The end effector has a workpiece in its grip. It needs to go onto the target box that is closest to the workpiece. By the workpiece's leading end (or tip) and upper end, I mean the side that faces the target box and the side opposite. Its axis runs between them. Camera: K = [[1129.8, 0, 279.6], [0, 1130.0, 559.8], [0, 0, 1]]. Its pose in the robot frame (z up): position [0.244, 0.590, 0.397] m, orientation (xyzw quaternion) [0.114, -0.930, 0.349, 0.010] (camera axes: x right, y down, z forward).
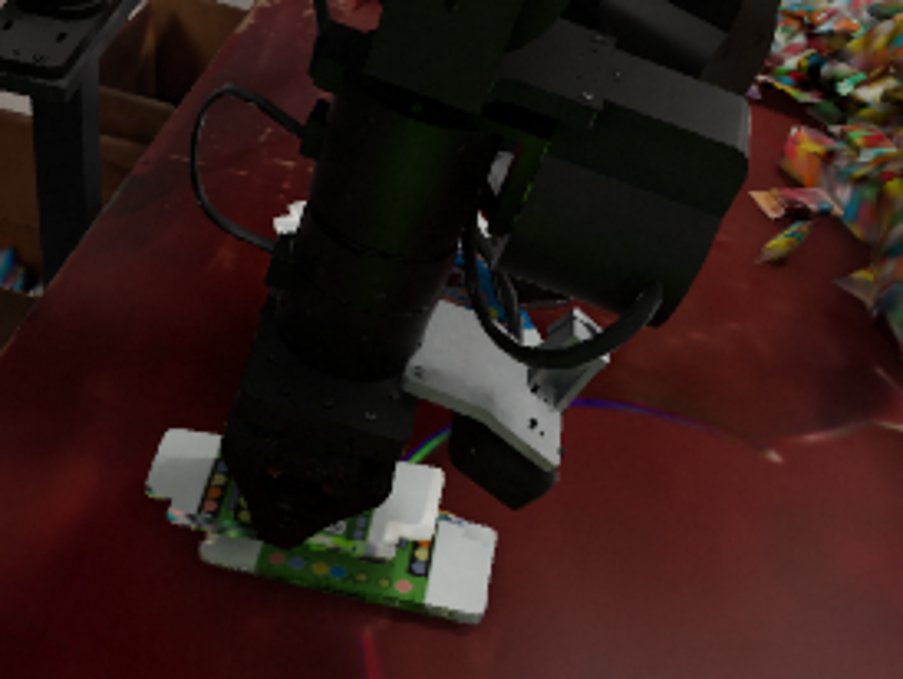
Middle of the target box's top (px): (350, 536)
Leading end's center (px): (292, 494)
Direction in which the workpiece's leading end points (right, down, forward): [-0.02, 0.65, 0.76]
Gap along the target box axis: 18.9 mm
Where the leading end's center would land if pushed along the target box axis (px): (287, 522)
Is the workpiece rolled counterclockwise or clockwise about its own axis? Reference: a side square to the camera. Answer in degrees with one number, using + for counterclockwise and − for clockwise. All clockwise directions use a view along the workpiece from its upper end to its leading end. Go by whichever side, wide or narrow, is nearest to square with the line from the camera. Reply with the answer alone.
-10
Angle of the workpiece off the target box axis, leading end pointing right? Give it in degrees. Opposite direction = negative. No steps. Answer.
+5
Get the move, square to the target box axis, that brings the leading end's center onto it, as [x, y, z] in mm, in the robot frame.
[-30.0, 0.0, 0.0]
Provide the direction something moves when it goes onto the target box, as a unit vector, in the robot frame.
[0.00, 0.00, -1.00]
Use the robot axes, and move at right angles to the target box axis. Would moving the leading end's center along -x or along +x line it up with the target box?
-x
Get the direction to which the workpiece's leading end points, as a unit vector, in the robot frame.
[-0.08, -0.01, -1.00]
